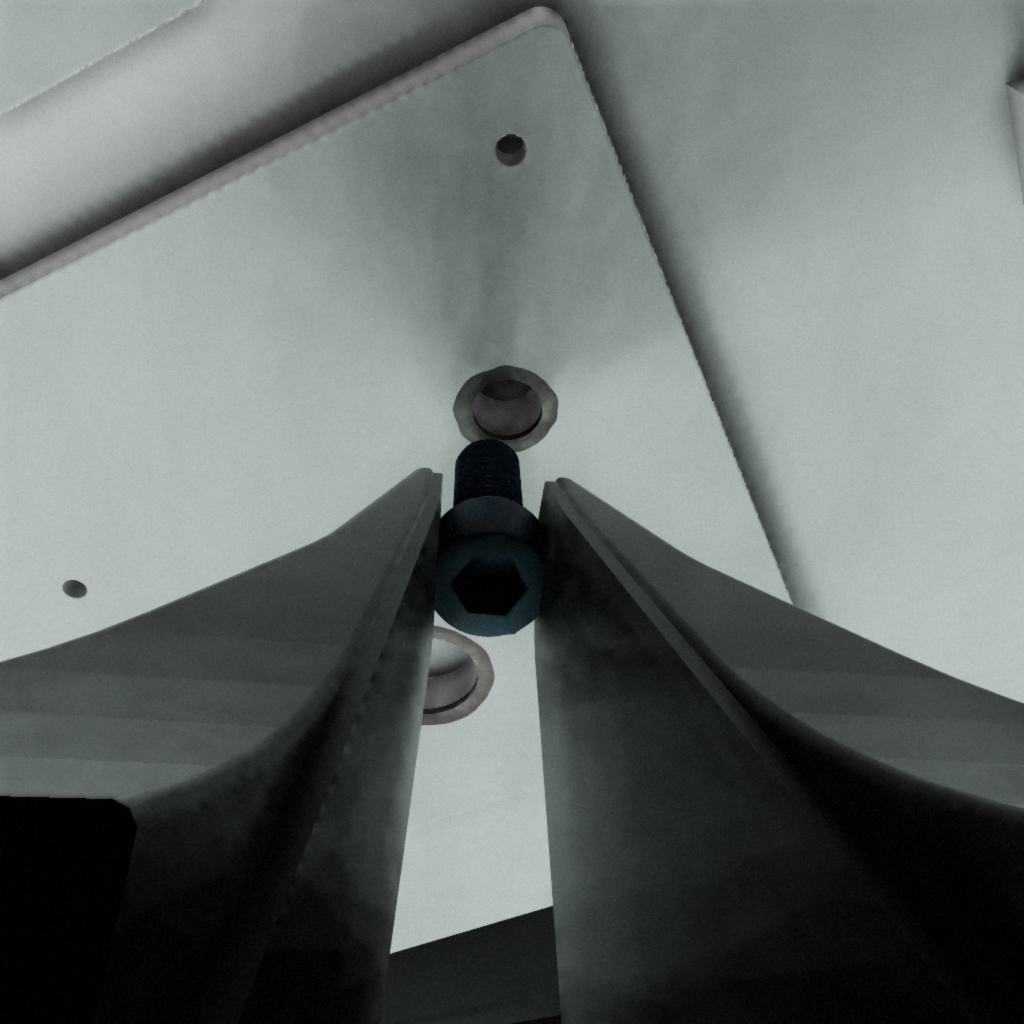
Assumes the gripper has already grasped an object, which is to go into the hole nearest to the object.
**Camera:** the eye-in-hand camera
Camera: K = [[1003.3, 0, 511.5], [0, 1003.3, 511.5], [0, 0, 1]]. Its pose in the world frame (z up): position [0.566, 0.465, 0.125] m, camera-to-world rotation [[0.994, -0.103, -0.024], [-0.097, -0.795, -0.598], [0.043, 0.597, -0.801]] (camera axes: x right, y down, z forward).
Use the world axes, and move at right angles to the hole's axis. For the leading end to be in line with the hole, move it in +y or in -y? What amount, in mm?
+y, 4.2 mm

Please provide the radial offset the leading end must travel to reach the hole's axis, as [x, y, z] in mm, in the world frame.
[3.2, 4.2, 0.0]

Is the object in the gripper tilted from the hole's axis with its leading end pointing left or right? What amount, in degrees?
0°

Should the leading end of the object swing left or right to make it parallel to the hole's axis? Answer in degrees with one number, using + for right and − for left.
0

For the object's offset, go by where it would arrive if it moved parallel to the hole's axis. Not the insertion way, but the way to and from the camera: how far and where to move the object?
4.3 mm closer to the camera

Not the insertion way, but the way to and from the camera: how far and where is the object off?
4.3 mm too far from the camera

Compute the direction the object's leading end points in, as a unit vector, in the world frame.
[0.00, -0.16, -0.99]

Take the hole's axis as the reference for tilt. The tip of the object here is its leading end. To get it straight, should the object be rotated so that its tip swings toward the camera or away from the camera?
Toward the camera

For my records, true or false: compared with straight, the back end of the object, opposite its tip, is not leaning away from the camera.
True

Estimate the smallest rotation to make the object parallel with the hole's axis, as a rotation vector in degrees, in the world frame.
[9, 0, 0]

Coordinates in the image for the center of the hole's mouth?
[507, 410]

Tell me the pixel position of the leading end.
[487, 467]

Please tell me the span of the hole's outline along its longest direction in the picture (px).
70 px

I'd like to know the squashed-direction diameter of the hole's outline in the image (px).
60 px

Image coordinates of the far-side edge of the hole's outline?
[508, 440]

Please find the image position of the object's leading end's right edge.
[520, 465]

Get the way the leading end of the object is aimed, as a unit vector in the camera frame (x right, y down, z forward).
[-0.03, -0.46, 0.89]

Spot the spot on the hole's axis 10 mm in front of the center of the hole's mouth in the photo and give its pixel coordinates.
[510, 453]

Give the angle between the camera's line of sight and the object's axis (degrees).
25°

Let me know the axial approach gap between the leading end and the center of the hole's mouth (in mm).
6.1 mm

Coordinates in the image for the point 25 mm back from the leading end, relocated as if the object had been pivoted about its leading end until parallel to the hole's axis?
[492, 600]

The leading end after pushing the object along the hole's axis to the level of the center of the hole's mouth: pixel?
[486, 440]

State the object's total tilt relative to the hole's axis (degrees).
9°
